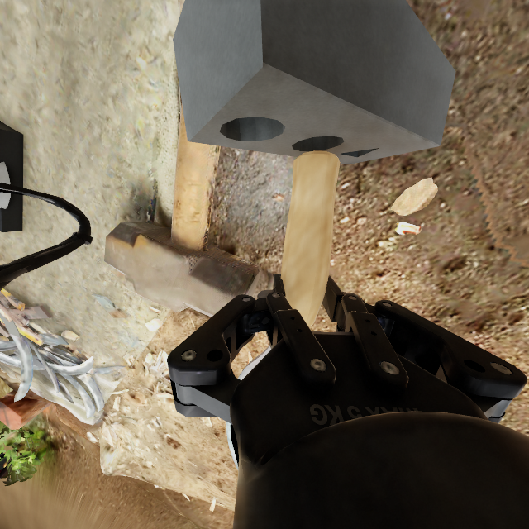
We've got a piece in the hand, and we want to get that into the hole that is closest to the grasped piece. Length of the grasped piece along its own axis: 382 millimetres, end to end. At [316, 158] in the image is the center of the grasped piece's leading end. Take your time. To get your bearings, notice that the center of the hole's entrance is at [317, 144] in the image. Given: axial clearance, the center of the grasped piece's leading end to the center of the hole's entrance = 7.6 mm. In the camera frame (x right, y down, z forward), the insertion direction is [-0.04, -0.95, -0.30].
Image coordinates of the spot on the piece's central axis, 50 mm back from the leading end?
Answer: [309, 228]
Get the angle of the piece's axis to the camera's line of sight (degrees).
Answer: 71.0°
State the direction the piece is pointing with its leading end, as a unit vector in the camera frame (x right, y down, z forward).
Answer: [0.07, -0.98, -0.18]
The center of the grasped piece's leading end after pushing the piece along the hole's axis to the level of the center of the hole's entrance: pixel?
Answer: [317, 146]
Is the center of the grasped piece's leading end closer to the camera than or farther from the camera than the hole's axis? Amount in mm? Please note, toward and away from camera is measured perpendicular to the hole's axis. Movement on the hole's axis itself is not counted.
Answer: Unclear from this view: probably between 2.0 mm farther and 13.0 mm farther. I'd look again from closer, or from another side.
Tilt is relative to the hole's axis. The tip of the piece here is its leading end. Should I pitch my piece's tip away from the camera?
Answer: No.
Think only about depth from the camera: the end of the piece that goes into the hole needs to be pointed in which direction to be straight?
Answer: Toward the camera
